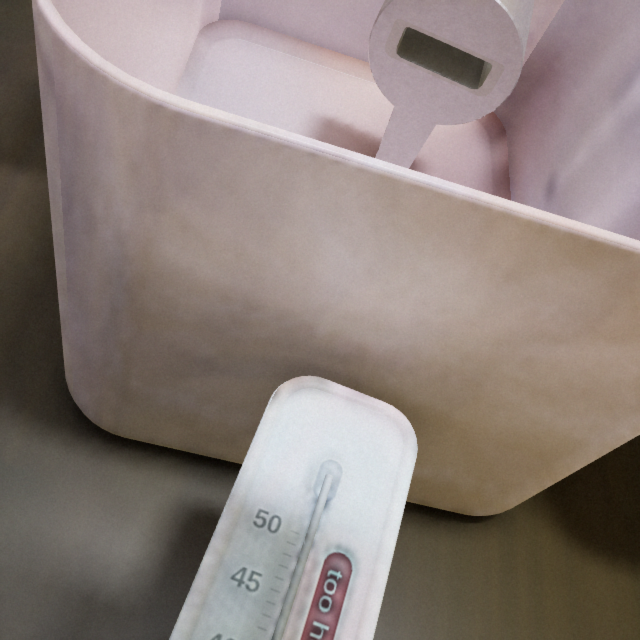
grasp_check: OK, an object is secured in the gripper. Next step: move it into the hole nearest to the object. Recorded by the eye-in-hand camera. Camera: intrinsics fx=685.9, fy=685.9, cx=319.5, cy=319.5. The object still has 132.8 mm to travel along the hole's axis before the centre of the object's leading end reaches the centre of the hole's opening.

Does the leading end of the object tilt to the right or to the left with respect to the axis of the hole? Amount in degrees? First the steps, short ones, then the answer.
Leading end at x=350, y=400
30 mm back along its center line: x=304, y=540
If it were straight, that would be at x=306, y=542
The difference has a component of 2.7 px to the left
At about 5.81 px/mm, that's 2.7 / 5.81 = 0.5 mm
Its tail end leans asin(0.5 / 30) = 1° that way, so its leading end points to the right
So: Right, 1°

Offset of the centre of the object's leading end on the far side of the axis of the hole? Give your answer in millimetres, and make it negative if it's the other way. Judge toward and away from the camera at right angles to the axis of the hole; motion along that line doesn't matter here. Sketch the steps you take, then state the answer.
Leading end at x=350, y=400, hole at x=442, y=59
Gap along the axis ≈ 132.8 mm
Pushed straight in, it lands at x=456, y=56
Its miss has a component of 6.8 px nearer to the camera
Scale that way ≈ 2.96 px/mm
Offset = 6.8 / 2.96 = 2.3 mm
So: -2.3

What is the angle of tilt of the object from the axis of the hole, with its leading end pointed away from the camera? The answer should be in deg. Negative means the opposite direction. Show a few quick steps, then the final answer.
If it were straight, the object would be seen about 58° from end-on
It's seen about 57° from end-on
Its tail end leans 58 - 57 = 1° nearer to the camera, so its leading end points further from the camera
So: 1

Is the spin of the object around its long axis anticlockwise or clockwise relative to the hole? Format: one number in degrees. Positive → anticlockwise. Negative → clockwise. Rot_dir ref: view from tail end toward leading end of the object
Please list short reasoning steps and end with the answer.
Across its leading end, its midline runs from x=299, y=380 to x=401, y=420
Matched to the hole, that would run from x=299, y=378 to x=400, y=421
So it's rolled about 3° anticlockwise
So: 3
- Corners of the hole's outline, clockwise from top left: x=405, y=25, x=494, y=64, x=478, y=92, x=393, y=54
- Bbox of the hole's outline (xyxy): [393, 25, 494, 92]
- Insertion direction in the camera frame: [0.28, -0.75, 0.60]
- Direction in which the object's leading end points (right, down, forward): [0.29, -0.73, 0.62]
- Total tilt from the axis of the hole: 1°
